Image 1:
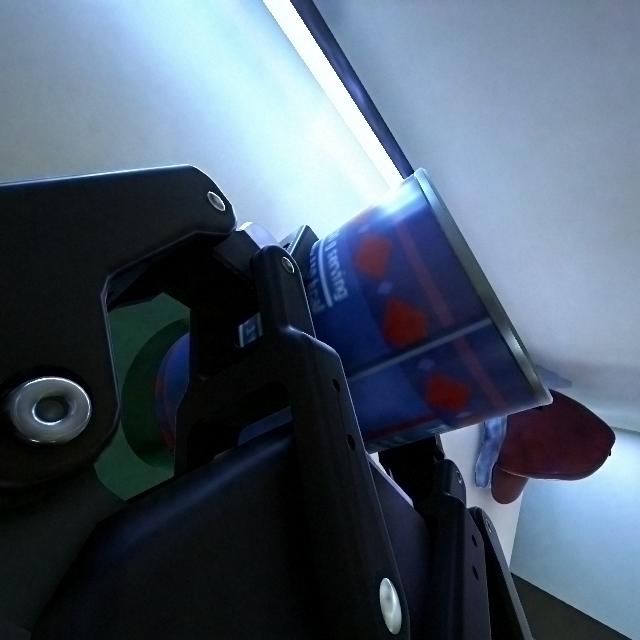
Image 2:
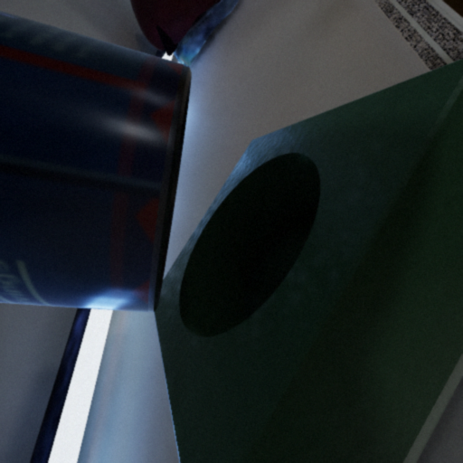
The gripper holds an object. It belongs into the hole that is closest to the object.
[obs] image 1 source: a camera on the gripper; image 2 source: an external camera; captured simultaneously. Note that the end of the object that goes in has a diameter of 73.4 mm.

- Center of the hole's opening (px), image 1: (199,391)
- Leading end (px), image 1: (232,401)
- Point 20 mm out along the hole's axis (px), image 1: (226,396)
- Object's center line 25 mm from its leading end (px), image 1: (271,382)
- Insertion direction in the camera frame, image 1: [-0.85, 0.00, 0.53]
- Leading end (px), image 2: (174,196)
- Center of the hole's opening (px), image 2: (235,235)
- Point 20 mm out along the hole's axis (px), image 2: (193,207)
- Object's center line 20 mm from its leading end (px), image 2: (109,185)
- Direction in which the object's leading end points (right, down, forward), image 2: [0.96, 0.14, 0.22]
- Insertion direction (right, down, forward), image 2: [0.76, 0.51, 0.40]
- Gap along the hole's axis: 28 mm
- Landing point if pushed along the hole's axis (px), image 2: (238,238)
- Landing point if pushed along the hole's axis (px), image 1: (193,393)
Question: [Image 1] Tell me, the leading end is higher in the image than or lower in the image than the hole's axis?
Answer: Lower
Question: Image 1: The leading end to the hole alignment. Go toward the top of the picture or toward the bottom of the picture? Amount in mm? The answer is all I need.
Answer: 2 mm up
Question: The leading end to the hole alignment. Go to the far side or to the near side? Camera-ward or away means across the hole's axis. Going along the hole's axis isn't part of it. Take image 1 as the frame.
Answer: Far side
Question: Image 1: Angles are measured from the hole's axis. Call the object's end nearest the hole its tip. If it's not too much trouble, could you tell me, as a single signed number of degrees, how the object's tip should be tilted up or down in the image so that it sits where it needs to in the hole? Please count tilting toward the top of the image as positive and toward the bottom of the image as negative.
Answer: +25.0°
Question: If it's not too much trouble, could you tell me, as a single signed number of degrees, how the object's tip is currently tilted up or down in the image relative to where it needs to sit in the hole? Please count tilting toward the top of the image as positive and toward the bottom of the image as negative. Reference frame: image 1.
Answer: -25.0°
